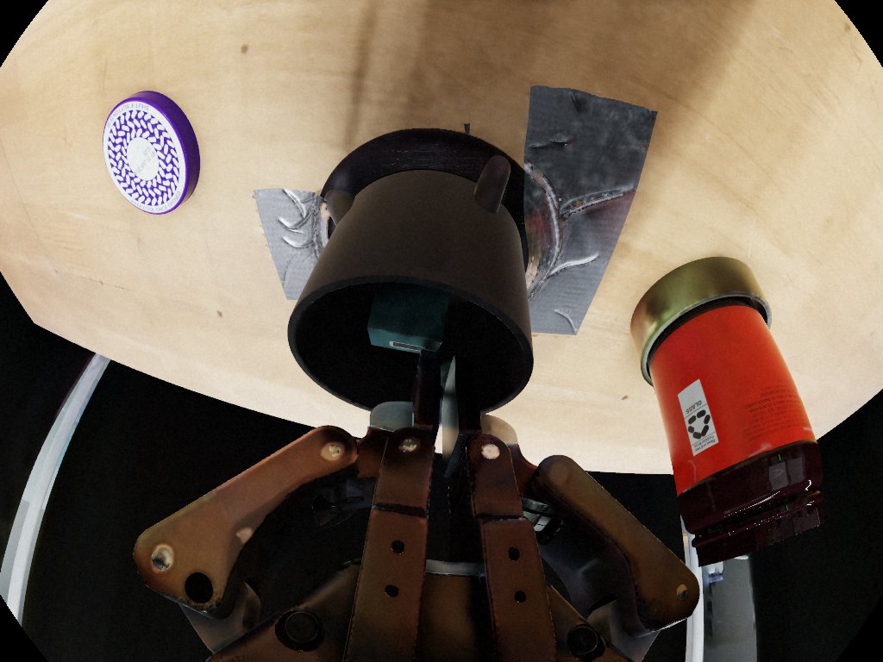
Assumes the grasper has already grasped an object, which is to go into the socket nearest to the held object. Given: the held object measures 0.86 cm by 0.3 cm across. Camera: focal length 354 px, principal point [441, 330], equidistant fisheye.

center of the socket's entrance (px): [407, 346]
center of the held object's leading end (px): [442, 356]
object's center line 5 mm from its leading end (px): [440, 369]
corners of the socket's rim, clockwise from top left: [392, 342], [422, 347], [421, 350], [393, 345]
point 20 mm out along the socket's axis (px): [398, 397]
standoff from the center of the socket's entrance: 1.4 mm
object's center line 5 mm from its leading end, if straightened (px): [440, 369]
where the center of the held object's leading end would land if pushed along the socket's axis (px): [443, 352]

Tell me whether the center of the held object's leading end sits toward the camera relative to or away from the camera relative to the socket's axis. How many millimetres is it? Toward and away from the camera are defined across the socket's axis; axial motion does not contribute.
away, 0.7 mm

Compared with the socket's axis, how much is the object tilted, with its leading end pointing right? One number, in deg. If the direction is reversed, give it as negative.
-1
